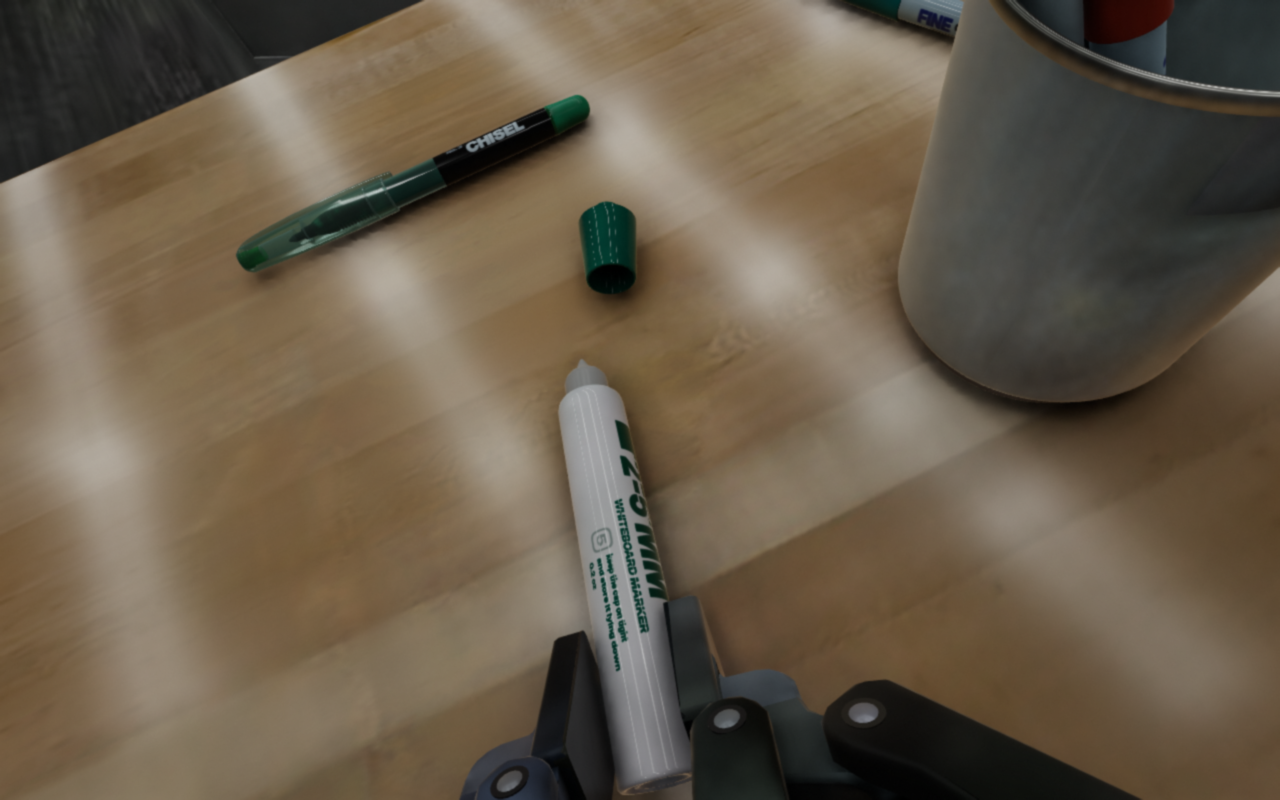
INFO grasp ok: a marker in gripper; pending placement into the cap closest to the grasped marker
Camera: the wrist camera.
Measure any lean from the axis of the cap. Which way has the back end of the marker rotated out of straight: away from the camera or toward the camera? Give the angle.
Toward the camera, 9°
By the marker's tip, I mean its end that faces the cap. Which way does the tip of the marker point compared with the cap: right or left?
Left
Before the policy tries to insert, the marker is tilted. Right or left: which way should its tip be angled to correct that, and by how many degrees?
Right, 7 degrees
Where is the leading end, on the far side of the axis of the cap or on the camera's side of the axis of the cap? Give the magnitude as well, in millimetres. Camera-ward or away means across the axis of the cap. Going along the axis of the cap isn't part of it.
2 mm to the far side
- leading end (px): (581, 360)
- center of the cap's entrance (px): (611, 279)
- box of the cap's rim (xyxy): [588, 264, 634, 293]
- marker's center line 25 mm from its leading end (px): (595, 432)
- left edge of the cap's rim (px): (588, 280)
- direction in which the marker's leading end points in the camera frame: [-0.20, -0.79, 0.59]
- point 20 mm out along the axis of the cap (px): (615, 335)
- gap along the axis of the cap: 26 mm
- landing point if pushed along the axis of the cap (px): (578, 285)
